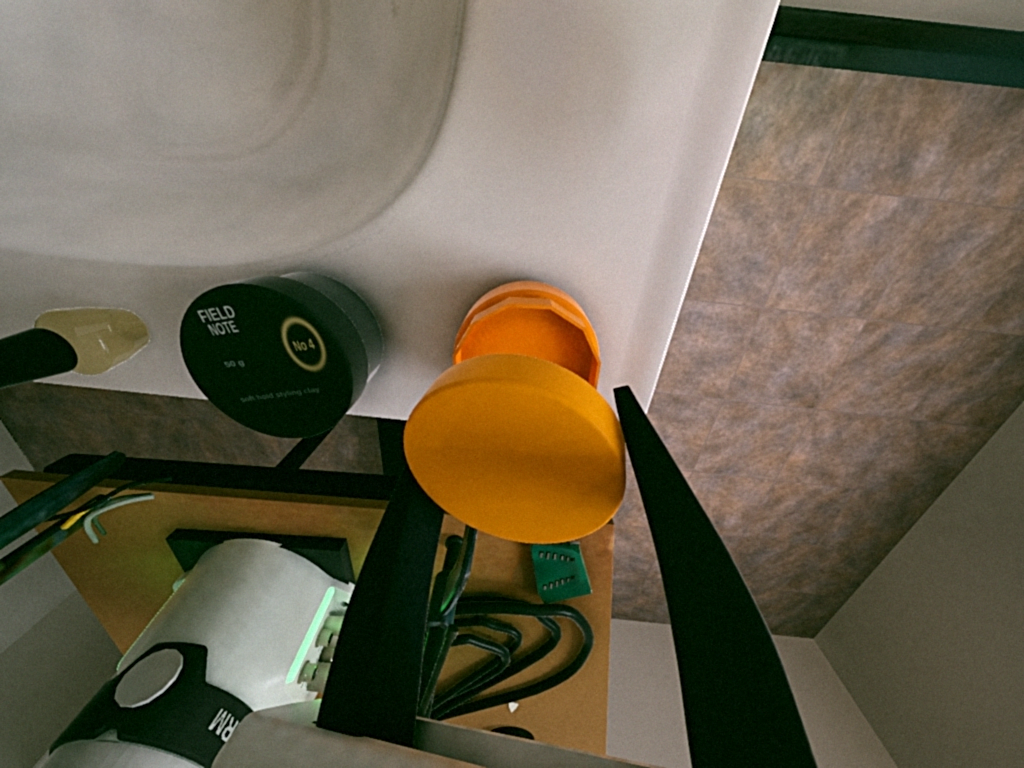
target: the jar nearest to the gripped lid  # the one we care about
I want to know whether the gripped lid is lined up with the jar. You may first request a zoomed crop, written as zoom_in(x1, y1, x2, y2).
zoom_in(300, 210, 700, 610)
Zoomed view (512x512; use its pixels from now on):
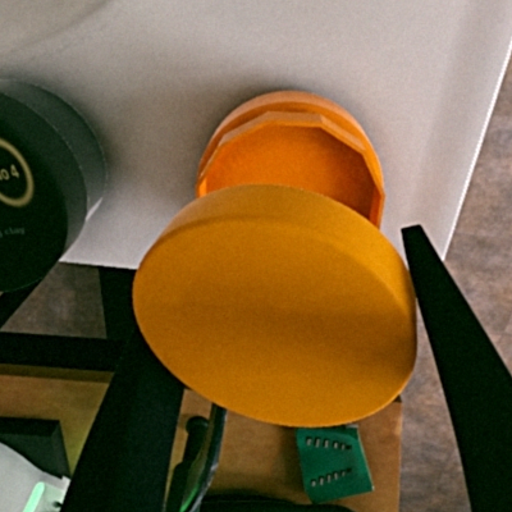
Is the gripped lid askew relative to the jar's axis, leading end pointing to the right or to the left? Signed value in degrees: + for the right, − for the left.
12
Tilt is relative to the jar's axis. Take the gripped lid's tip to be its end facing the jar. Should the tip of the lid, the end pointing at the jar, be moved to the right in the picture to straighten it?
No
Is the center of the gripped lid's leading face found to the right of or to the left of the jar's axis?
Left
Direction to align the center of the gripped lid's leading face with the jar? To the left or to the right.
Right
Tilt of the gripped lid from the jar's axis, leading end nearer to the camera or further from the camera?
Nearer
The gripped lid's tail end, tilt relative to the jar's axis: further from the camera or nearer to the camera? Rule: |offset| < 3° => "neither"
Further
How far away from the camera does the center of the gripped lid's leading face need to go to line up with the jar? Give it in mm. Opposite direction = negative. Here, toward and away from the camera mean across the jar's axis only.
-7.7
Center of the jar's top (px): [288, 213]
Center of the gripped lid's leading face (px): [279, 296]
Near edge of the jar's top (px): [291, 118]
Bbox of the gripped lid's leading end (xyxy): [158, 181, 415, 382]
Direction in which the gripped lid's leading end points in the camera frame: [0.24, -0.55, 0.80]
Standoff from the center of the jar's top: 38.0 mm
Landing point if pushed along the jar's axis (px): [281, 232]
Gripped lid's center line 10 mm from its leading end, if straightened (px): [278, 319]
